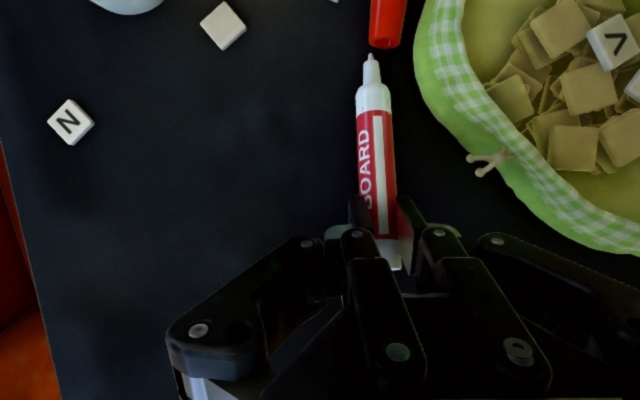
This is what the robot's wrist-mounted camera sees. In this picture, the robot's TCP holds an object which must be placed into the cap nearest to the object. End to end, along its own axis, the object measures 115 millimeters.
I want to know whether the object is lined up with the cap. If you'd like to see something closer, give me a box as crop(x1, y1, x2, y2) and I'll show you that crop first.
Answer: crop(300, 20, 400, 120)
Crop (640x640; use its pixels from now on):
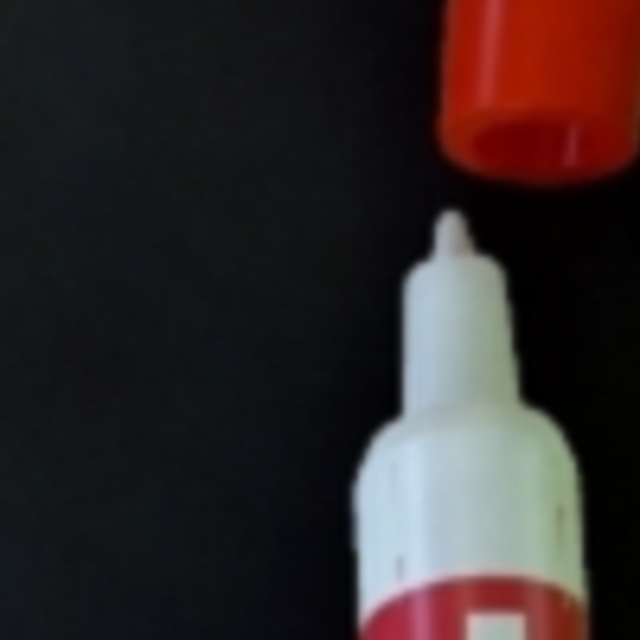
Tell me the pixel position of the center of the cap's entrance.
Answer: (537, 146)
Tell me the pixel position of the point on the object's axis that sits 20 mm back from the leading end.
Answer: (462, 428)
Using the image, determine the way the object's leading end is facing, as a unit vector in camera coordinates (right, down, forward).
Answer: [-0.01, -0.97, 0.24]
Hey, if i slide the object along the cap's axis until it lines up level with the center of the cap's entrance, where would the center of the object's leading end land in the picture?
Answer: (457, 162)
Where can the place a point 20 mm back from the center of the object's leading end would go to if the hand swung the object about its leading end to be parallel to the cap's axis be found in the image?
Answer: (423, 456)
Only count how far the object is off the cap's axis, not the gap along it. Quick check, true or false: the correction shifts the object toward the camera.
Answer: True
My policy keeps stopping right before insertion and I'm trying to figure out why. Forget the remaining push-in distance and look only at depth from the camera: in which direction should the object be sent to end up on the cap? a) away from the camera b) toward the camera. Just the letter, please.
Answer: b
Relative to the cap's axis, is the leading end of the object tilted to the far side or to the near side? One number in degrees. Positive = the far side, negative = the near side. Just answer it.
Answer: 16
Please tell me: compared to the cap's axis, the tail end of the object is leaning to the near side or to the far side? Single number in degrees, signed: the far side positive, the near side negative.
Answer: -16
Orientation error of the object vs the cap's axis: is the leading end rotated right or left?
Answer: Left
